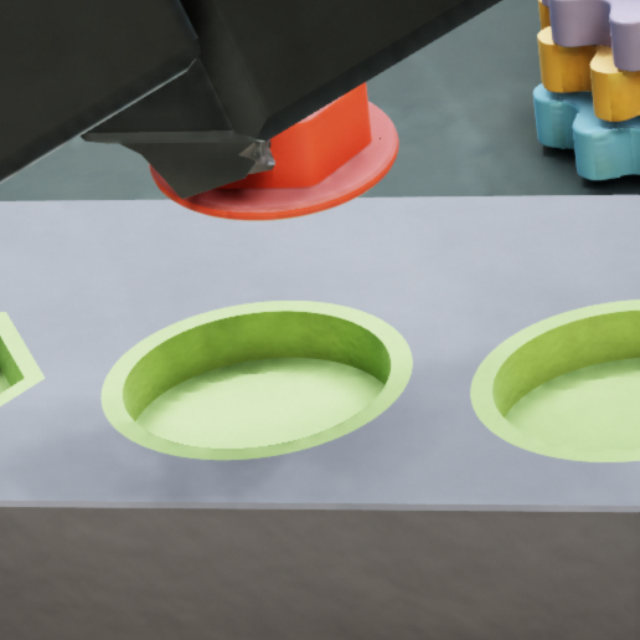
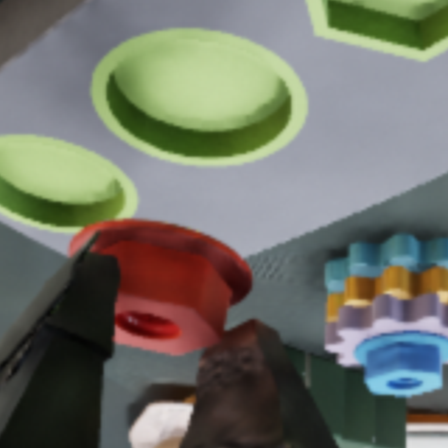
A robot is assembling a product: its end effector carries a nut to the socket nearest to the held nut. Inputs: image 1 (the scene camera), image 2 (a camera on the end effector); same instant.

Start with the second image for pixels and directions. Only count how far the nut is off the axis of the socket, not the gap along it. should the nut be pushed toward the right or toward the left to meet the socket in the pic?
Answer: toward the right
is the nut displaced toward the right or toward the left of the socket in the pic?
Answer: toward the left
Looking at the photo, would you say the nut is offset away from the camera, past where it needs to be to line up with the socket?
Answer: Yes
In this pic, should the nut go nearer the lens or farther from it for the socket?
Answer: Nearer
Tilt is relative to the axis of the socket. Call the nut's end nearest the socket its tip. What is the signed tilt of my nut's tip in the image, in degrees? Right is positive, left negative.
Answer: 3°
